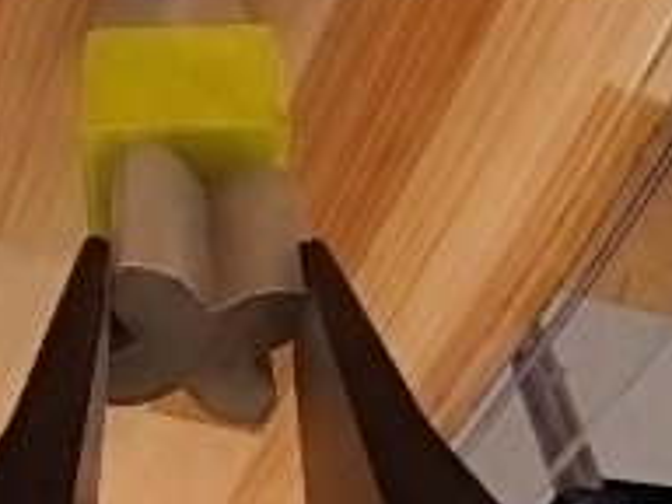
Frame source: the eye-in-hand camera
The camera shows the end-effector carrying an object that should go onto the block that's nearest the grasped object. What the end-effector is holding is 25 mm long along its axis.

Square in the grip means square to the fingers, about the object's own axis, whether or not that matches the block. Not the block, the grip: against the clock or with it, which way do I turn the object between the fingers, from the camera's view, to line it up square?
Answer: against
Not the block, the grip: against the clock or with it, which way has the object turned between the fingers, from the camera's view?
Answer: with
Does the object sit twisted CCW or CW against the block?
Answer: It sits twisted 16° CW.
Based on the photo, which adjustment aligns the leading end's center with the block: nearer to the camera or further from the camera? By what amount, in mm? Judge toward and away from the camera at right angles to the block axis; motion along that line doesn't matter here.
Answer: 0.4 mm further
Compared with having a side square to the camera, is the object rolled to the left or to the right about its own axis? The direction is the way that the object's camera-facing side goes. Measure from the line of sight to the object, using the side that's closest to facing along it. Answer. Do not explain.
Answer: right
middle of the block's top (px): (186, 213)
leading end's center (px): (189, 224)
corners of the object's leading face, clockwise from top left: (121, 137), (300, 171), (250, 301), (85, 273)
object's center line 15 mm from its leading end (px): (193, 297)
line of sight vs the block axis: 37 degrees
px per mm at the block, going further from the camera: 5.7
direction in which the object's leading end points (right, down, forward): [-0.04, -0.50, 0.87]
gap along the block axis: 3.1 mm
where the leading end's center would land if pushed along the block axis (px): (189, 210)
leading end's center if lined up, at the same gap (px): (187, 227)
